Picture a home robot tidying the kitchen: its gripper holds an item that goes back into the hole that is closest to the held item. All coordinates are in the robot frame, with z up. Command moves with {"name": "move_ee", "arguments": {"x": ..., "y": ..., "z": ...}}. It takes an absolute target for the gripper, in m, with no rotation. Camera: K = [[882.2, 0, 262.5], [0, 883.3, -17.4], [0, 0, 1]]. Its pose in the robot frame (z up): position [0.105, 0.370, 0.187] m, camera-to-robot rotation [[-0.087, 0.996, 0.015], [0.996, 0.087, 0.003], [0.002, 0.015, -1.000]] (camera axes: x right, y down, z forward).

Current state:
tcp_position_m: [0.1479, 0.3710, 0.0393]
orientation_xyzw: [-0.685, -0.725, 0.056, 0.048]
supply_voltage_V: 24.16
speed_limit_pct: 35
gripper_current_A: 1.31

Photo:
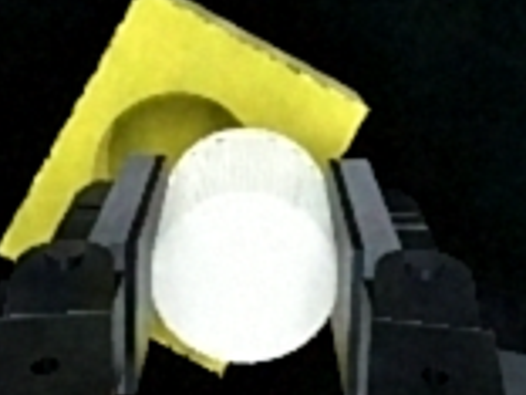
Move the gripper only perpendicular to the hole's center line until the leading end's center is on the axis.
{"name": "move_ee", "arguments": {"x": 0.1454, "y": 0.3577, "z": 0.0393}}
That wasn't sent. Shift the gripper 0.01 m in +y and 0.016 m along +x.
{"name": "move_ee", "arguments": {"x": 0.1639, "y": 0.3810, "z": 0.0393}}
